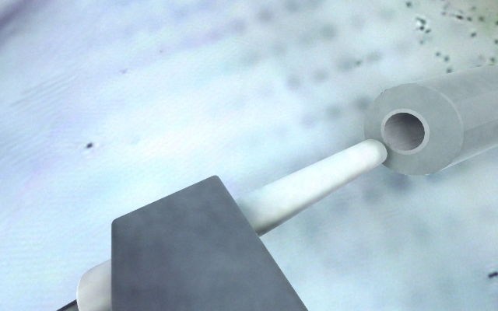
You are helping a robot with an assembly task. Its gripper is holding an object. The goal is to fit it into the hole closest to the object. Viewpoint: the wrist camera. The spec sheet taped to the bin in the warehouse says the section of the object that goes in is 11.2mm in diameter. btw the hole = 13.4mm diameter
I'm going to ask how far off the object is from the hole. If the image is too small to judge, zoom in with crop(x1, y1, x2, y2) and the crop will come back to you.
crop(310, 100, 470, 260)
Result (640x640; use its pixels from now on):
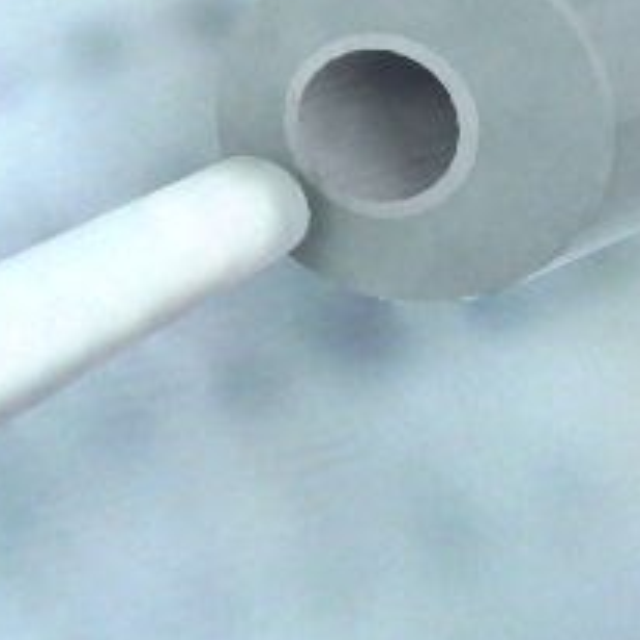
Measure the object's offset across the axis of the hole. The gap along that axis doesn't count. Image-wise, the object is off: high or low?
Low
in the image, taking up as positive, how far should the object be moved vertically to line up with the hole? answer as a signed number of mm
+3 mm
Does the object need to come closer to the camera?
Yes.
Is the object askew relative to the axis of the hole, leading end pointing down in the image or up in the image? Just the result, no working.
Up
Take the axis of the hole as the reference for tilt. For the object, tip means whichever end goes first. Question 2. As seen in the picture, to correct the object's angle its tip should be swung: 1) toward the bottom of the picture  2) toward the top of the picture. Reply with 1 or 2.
1
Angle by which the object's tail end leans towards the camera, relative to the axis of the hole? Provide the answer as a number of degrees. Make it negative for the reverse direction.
1
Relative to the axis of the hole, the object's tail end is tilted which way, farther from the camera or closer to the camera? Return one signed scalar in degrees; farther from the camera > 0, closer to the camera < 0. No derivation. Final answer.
-1
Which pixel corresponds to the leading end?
[263, 200]
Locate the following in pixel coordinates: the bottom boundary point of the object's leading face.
[289, 248]
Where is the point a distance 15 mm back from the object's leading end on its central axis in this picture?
[150, 261]
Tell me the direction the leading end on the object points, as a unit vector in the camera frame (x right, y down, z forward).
[0.87, -0.37, 0.33]
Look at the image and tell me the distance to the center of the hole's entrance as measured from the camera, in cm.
8.9 cm
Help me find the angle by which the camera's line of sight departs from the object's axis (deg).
42
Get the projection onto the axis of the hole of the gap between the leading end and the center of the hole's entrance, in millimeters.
4
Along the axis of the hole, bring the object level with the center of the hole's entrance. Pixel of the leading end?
[295, 189]
